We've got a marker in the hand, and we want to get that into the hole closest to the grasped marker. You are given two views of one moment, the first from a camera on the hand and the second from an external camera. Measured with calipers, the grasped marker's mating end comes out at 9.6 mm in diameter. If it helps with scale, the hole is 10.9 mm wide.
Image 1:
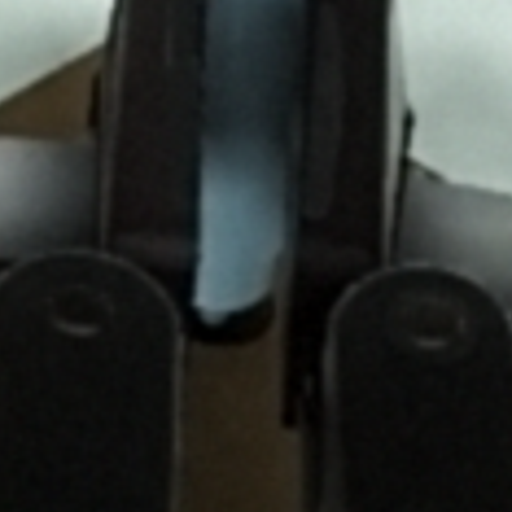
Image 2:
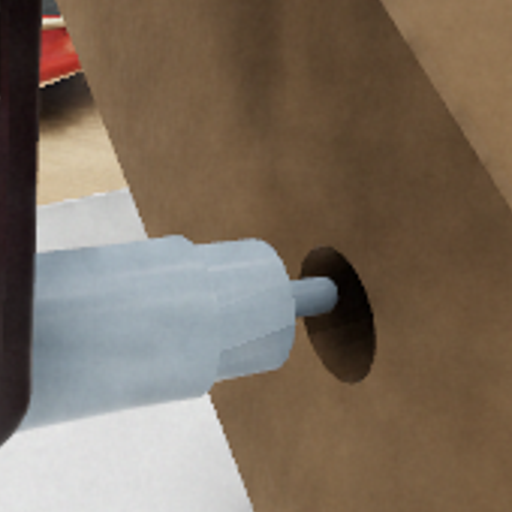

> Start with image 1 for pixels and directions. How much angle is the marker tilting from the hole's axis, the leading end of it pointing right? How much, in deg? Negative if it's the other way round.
0

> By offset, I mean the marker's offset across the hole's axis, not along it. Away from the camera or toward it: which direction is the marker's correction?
Away from the camera.

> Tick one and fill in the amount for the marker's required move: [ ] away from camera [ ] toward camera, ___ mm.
Away from camera, 2.1 mm

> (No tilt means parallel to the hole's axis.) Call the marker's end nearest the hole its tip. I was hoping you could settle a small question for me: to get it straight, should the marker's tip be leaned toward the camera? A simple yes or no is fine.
Yes

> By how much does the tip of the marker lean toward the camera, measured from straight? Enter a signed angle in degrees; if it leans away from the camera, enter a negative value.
-6°

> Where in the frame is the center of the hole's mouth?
[217, 305]

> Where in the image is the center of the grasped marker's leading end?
[212, 318]

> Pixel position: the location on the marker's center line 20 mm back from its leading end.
[233, 164]

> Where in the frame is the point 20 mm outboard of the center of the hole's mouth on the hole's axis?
[243, 136]

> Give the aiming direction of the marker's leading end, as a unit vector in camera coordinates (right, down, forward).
[-0.07, 0.76, 0.65]

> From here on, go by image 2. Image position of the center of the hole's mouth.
[334, 314]

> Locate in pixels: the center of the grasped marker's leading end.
[335, 292]

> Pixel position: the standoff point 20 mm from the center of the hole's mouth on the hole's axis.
[89, 380]

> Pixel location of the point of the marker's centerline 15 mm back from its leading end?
[155, 320]

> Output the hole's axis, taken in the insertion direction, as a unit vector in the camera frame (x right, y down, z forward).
[0.88, -0.16, 0.44]

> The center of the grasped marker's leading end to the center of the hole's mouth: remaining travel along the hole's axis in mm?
0.3 mm

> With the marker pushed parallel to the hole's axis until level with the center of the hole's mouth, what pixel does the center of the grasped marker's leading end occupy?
[338, 292]

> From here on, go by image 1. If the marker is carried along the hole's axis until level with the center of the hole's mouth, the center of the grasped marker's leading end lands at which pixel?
[212, 320]

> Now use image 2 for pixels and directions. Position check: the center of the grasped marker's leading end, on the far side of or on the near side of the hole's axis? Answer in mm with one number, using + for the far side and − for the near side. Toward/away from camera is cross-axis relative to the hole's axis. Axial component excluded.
-1.4

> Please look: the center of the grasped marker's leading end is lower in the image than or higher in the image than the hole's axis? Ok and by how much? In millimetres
1.6 mm higher

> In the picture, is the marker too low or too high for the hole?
It's too high in the picture.
